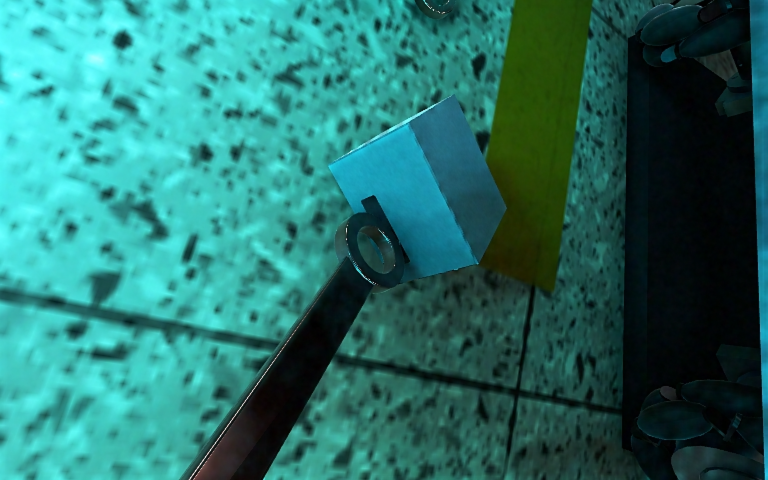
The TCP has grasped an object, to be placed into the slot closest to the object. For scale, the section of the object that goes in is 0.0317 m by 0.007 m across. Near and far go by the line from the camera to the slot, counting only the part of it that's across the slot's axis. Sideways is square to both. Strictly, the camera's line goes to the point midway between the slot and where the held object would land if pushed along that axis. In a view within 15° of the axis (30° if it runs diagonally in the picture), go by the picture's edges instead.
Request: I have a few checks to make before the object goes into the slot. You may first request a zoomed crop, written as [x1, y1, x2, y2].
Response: [150, 90, 540, 480]
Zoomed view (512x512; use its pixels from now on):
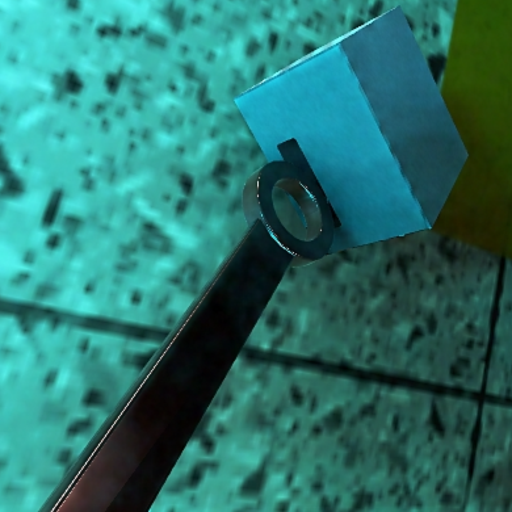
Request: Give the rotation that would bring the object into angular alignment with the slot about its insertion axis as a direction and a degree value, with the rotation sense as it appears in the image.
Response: clockwise 8.6 deg
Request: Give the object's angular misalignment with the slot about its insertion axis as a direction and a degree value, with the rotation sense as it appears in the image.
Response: anticlockwise 8.6 deg
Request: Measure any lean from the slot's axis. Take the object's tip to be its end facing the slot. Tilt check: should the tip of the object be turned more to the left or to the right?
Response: right
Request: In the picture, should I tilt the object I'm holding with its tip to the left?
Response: No
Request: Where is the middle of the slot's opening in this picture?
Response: (309, 185)
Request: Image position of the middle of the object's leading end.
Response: (308, 186)
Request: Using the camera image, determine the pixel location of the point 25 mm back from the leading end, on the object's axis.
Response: (278, 230)
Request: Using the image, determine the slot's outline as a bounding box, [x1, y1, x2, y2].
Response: [275, 137, 342, 231]
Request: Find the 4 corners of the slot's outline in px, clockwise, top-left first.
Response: (275, 145), (294, 137), (342, 225), (323, 231)
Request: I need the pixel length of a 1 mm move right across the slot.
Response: 3.1
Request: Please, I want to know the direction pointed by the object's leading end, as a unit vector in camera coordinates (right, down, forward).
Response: [0.33, -0.52, 0.79]
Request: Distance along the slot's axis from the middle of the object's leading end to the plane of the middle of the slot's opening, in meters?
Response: 0.001 m
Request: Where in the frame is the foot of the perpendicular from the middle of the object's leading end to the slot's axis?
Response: (308, 187)
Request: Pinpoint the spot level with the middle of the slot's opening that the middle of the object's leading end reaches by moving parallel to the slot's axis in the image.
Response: (309, 184)
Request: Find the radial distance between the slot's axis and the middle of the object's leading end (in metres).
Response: 0.000
